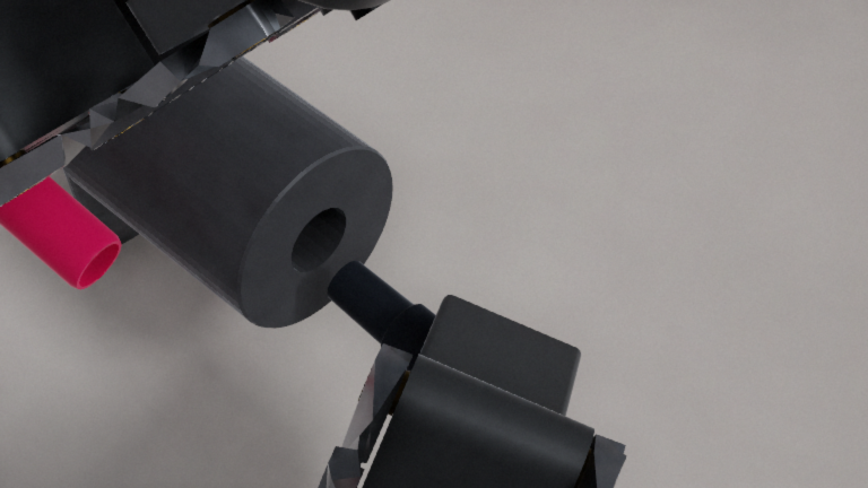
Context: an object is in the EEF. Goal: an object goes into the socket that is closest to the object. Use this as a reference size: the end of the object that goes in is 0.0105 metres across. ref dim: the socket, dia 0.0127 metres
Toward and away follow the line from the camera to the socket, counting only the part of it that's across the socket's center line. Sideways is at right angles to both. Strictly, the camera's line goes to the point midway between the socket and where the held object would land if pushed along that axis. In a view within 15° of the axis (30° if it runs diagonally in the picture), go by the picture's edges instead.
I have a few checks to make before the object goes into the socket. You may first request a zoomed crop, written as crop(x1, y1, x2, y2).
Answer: crop(220, 160, 470, 410)
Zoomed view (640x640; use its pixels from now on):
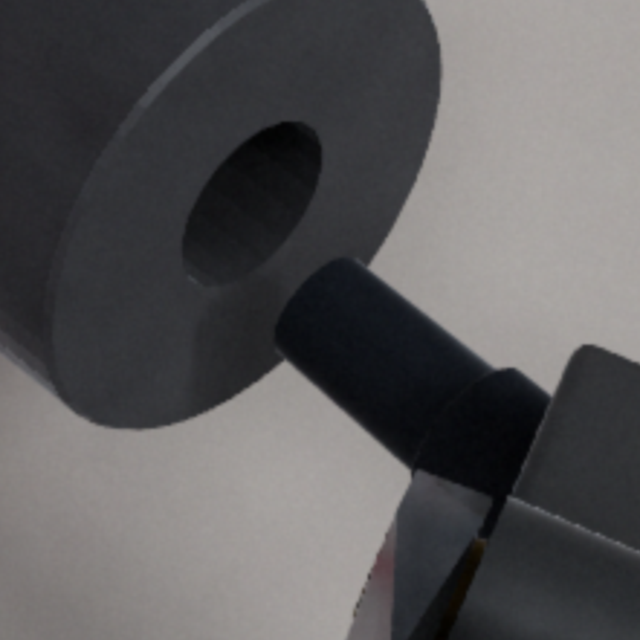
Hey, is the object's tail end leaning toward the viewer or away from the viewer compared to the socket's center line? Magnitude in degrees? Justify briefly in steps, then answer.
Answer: If it were straight, the object would be seen about 61° from end-on
It's seen about 65° from end-on
Its tail end leans 65 - 61 = 4° away from the viewer, so its leading end points toward the viewer
Answer: 4° away
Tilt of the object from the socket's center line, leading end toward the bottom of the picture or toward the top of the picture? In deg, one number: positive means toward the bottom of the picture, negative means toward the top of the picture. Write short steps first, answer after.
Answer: Leading end at (317, 306)
10 mm back along its center line: (425, 396)
If it were straight, that would be at (425, 388)
The difference has a component of 7.0 px toward the bottom of the picture
At about 15.56 px/mm, that's 7.0 / 15.56 = 0.4 mm
Its tail end leans asin(0.4 / 10) = 2° that way, so its leading end points toward the top of the picture
Answer: -2
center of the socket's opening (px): (252, 204)
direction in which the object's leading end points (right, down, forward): [-0.71, -0.57, 0.41]
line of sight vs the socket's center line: 59°
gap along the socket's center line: 8.1 mm
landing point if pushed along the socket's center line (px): (231, 241)
